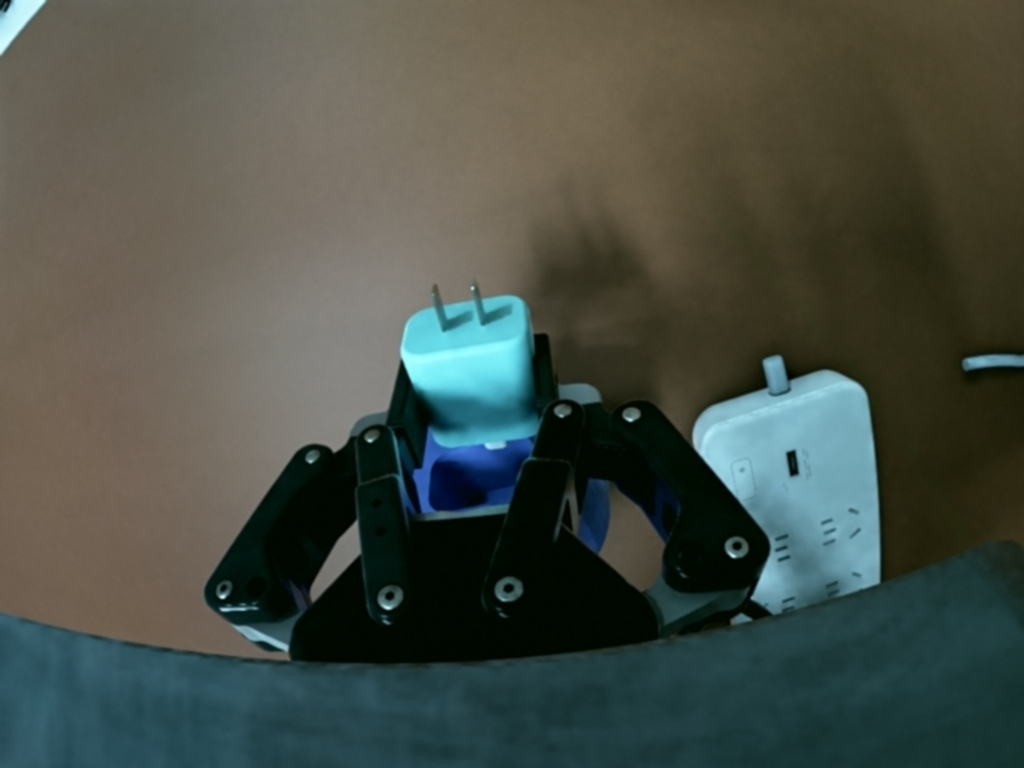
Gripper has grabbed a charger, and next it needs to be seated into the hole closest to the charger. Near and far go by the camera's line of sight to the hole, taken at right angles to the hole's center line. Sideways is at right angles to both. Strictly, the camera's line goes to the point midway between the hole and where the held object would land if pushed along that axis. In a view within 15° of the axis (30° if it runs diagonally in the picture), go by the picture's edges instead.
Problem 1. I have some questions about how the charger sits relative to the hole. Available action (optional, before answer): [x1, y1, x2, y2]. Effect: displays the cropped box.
[260, 200, 620, 560]
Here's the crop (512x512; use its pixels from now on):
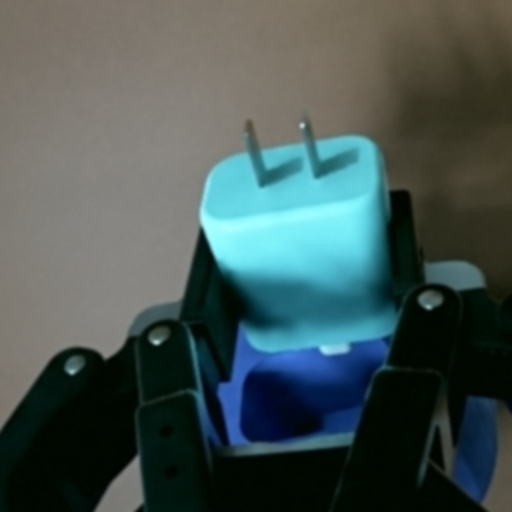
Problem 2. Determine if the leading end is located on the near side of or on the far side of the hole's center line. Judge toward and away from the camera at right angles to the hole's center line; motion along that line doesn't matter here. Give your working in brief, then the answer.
Leading end at [337, 348], hole at [312, 387]
Gap along the axis ≈ 1.4 mm
Pushed straight in, it lands at [339, 351]
Its miss has a component of 15.4 px to the far side
Scale that way ≈ 2.59 px/mm
Offset = 15.4 / 2.59 = 5.9 mm
=> Far side
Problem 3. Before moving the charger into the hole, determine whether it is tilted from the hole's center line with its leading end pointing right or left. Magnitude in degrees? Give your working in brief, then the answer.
Leading end at [337, 348]
50 mm back along its center line: [299, 208]
If it were straight, that would be at [261, 221]
The difference has a component of 38.1 px right
At about 4.22 px/mm, that's 38.1 / 4.22 = 9.0 mm
Its rear end leans asin(9.0 / 50) = 10° that way, so its leading end points left
=> Left, 10 degrees
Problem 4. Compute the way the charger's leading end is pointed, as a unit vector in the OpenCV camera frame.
[0.16, 0.74, 0.66]
